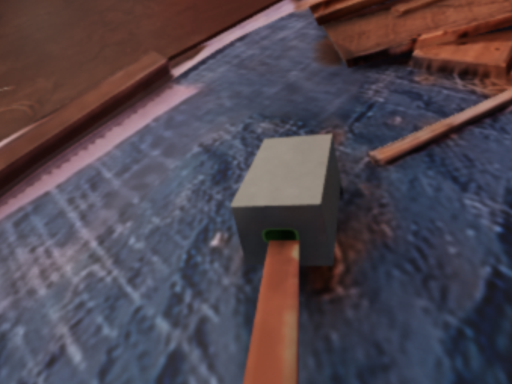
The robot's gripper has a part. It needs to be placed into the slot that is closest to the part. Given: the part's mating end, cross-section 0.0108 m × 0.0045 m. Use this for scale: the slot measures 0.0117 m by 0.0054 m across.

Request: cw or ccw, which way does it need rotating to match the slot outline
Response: ccw
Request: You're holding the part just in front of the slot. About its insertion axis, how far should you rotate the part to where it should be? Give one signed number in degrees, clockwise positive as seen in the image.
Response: -7°
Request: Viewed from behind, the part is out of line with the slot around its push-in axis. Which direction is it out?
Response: Clockwise
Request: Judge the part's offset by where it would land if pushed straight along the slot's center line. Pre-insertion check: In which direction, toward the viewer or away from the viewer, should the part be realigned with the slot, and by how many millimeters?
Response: Away from the viewer, 3 mm
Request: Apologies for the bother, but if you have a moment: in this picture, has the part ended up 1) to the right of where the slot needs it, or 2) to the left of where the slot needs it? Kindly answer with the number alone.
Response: 1
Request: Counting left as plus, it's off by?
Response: -2 mm
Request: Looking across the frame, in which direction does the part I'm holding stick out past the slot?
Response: To the right.
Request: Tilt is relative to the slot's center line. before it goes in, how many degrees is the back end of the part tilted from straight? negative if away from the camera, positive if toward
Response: +15°
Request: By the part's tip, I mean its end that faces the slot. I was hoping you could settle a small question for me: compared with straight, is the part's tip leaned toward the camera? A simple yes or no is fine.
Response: No
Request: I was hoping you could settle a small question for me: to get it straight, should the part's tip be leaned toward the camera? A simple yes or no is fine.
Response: Yes
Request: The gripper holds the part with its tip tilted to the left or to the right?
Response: The tip is tilted to the left.
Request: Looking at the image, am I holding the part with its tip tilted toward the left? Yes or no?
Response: Yes
